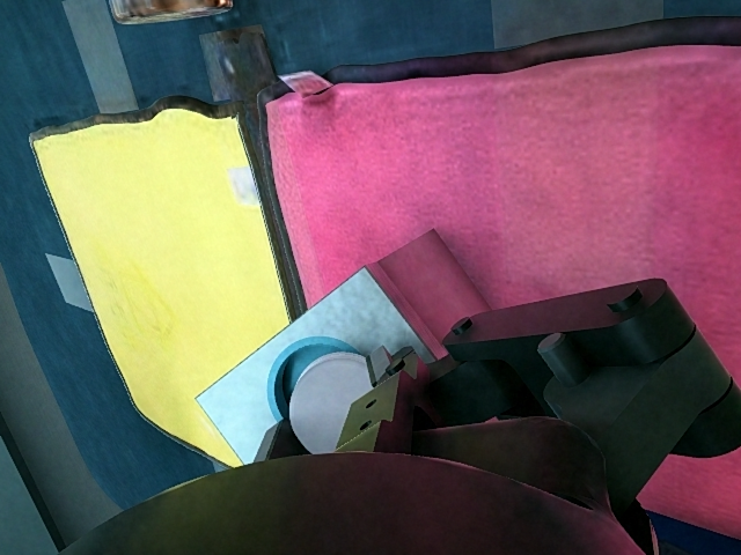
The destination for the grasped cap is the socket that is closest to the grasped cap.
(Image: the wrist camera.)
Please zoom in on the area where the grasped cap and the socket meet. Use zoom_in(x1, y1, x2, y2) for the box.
zoom_in(250, 300, 490, 540)
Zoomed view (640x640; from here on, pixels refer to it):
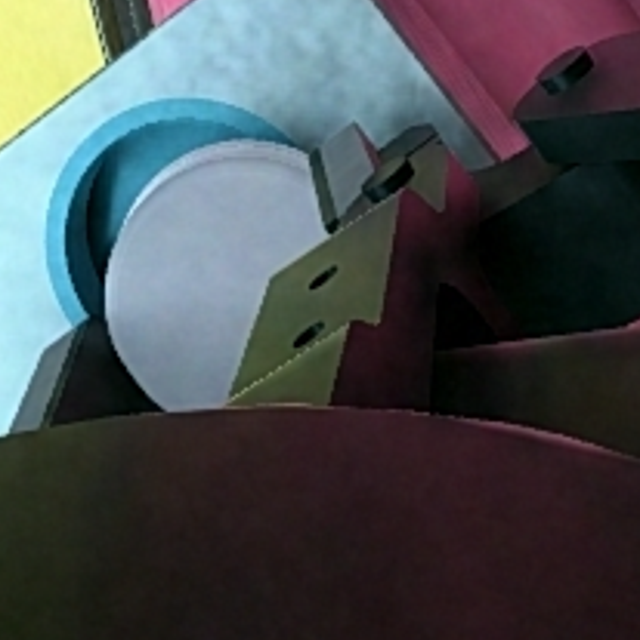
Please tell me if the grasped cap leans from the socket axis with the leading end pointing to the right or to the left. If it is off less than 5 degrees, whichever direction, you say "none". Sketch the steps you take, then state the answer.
Leading end at (246, 269)
10 mm back along its center line: (244, 287)
If it were straight, that would be at (228, 293)
The difference has a component of 15.9 px to the right
At about 8.29 px/mm, that's 15.9 / 8.29 = 1.9 mm
Its tail end leans asin(1.9 / 10) = 11° that way, so its leading end points to the left
=> Left
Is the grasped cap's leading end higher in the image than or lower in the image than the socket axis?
Lower
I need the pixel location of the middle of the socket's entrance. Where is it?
(190, 247)
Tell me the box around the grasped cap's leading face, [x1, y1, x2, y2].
[115, 139, 376, 398]
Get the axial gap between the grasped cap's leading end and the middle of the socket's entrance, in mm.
5.8
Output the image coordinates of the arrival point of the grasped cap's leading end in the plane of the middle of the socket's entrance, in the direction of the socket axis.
(255, 256)
